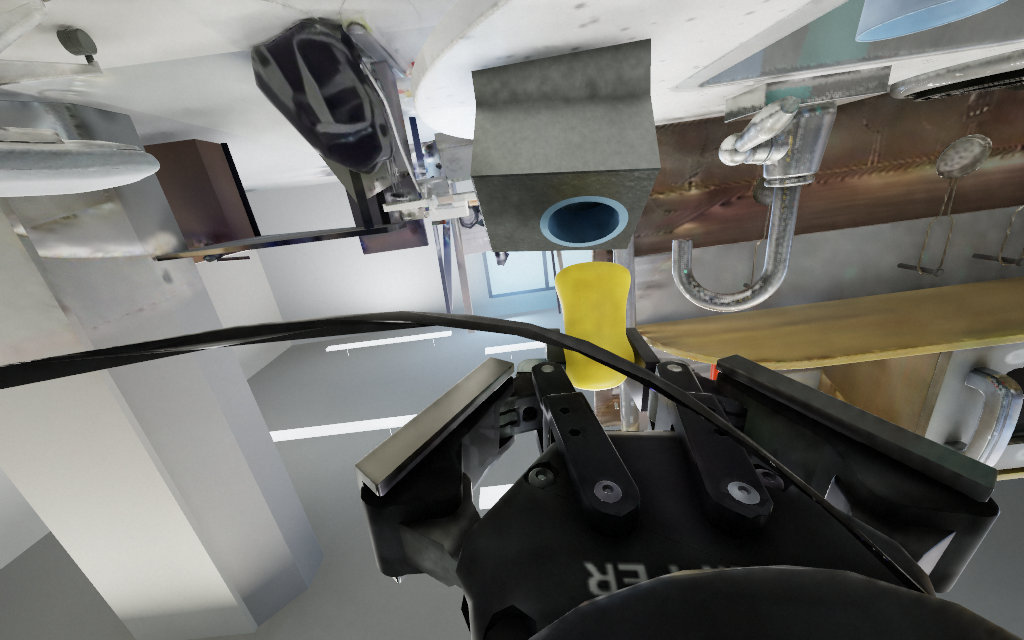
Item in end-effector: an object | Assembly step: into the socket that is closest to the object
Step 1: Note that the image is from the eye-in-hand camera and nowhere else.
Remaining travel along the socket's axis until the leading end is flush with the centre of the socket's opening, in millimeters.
27 mm

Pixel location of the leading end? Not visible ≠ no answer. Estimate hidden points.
(591, 273)

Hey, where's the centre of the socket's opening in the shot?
(582, 224)

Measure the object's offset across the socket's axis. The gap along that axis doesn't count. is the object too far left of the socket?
no

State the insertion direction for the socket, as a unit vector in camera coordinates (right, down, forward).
[0.03, -0.94, 0.33]

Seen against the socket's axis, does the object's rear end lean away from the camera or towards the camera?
away

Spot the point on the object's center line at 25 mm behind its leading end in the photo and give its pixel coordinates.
(593, 327)

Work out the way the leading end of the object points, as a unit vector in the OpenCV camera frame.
[0.00, -0.98, 0.21]

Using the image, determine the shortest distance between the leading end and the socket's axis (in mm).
3

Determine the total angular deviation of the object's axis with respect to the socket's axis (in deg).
7
